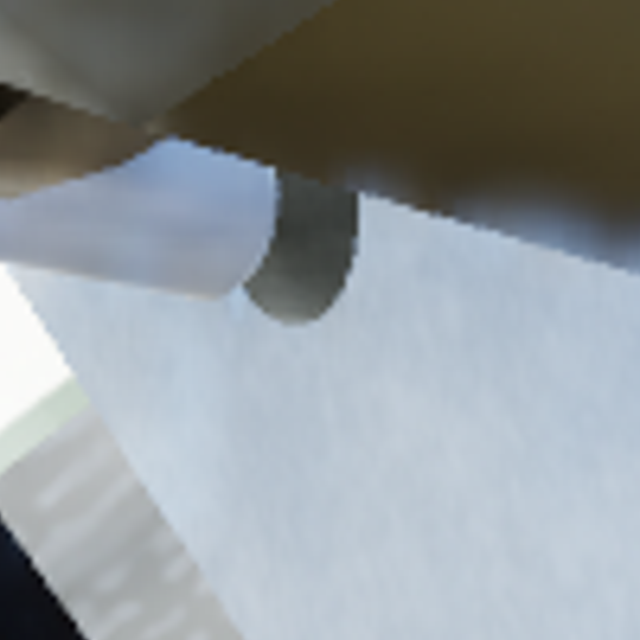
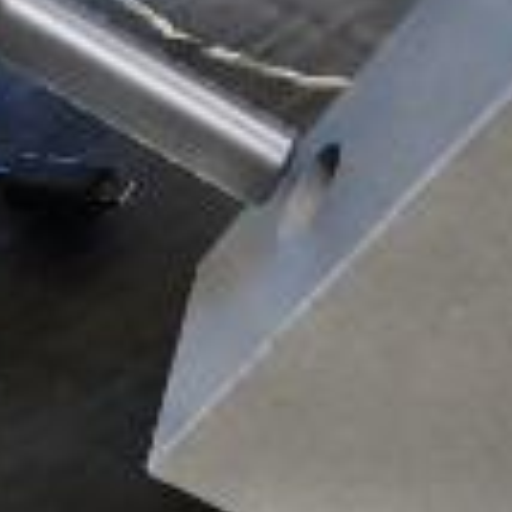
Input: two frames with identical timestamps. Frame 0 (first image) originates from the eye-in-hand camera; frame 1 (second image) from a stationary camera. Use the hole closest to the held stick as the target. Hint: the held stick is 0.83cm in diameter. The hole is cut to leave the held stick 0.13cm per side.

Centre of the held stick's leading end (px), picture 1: (229, 210)
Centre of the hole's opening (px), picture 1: (284, 202)
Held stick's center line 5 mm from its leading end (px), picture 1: (138, 191)
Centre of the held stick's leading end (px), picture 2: (283, 174)
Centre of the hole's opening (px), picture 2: (308, 190)
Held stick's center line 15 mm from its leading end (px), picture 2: (149, 96)
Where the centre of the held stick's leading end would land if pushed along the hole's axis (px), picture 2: (310, 190)
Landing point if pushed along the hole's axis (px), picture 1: (286, 206)
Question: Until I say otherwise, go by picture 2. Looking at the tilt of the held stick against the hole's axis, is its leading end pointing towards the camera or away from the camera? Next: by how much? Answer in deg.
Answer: 12° towards
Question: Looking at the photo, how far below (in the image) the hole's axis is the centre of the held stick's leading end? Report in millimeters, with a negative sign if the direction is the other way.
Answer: -0.1
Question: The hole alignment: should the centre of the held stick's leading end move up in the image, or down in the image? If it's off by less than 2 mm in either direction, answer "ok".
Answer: ok
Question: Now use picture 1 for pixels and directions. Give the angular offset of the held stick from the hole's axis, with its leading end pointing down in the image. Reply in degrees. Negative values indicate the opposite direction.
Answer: +12
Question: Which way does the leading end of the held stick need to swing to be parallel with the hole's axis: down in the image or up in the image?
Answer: Up
